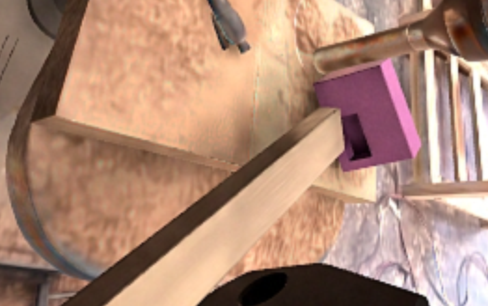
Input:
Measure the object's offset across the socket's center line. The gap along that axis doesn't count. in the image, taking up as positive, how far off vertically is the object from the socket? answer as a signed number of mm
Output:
+12 mm

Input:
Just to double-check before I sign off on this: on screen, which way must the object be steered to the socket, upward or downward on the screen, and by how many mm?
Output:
Downward, 12 mm

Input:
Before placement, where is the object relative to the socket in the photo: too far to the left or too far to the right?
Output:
It's too far to the left.

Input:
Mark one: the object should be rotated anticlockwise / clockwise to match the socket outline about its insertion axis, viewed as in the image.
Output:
anticlockwise
